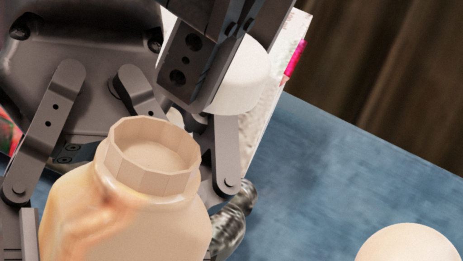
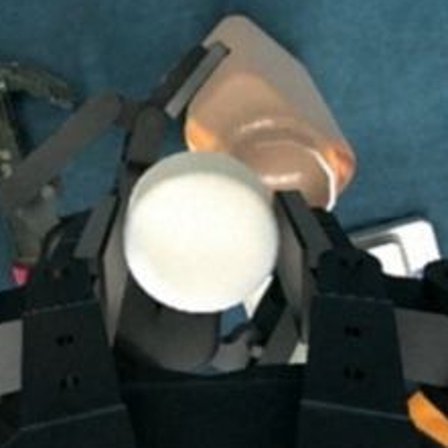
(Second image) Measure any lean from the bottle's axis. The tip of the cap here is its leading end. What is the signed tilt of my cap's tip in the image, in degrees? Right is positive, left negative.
-3°
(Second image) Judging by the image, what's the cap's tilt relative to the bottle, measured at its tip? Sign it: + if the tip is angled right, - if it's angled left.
-3°
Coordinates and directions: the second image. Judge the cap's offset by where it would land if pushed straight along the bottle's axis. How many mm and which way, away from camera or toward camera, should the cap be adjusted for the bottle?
3.8 mm away from the camera.
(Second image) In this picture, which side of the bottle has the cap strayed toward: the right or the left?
It has strayed toward the left.
